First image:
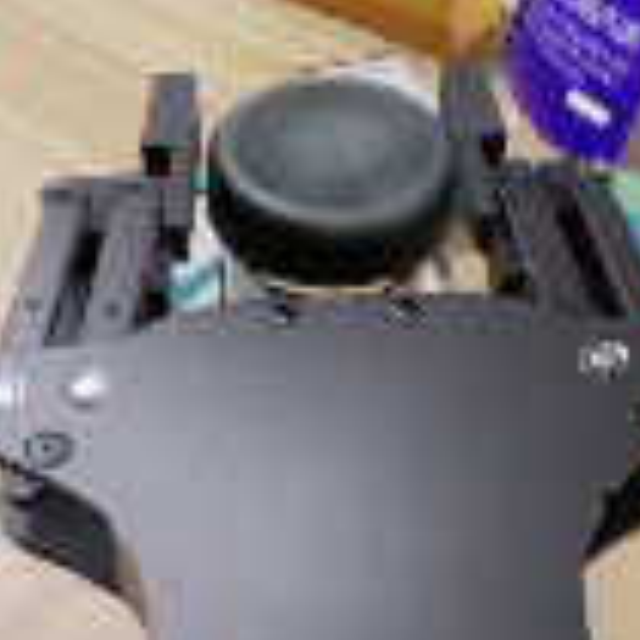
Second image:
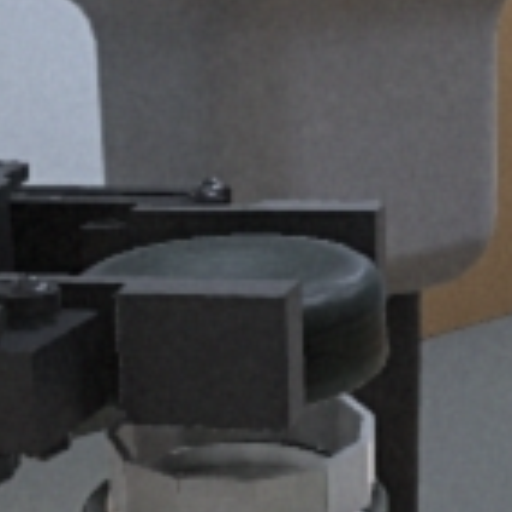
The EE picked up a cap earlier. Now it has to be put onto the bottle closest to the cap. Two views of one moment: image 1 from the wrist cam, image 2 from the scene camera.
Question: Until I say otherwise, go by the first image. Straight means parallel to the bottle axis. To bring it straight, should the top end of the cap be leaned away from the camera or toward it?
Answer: Lean it 2 degrees away from the camera.

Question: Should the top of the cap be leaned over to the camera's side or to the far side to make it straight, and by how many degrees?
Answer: To the far side, 2 degrees.

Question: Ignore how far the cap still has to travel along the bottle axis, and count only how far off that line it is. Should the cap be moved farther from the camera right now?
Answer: Yes

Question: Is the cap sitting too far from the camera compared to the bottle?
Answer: No

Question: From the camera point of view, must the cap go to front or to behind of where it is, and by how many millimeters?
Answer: To behind, 1.5 mm
